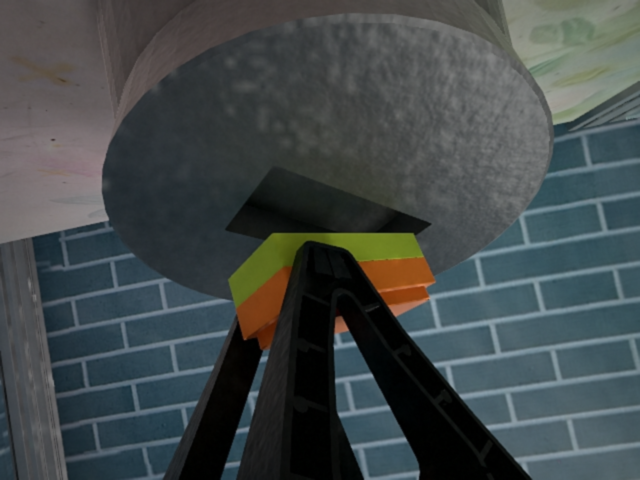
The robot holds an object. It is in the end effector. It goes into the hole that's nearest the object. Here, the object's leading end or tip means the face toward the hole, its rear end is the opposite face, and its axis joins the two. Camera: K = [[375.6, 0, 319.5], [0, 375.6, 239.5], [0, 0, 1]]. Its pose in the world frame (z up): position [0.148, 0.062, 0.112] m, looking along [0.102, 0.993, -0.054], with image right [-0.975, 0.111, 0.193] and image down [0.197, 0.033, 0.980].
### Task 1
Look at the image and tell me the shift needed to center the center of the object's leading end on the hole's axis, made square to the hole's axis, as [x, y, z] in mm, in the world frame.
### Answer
[-3.3, 0.3, 0.2]

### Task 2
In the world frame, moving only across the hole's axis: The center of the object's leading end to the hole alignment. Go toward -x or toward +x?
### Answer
-x

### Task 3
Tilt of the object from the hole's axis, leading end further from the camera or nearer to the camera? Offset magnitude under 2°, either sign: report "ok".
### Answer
nearer

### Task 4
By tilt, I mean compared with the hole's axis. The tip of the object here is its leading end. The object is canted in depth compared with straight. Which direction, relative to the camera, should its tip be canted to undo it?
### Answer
Away from the camera

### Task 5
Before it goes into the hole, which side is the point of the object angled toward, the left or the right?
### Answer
It's angled toward the left.

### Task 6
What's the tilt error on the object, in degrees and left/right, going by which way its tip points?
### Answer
11° left

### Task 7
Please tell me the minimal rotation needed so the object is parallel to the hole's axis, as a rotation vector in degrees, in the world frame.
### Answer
[11, 9, 5]
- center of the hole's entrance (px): [333, 226]
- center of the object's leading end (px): [327, 254]
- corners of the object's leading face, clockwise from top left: [272, 232], [413, 232], [362, 268], [227, 280]
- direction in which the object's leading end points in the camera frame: [-0.32, -0.87, 0.36]
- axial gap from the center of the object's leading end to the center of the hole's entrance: 11.2 mm
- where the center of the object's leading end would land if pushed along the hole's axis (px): [323, 228]
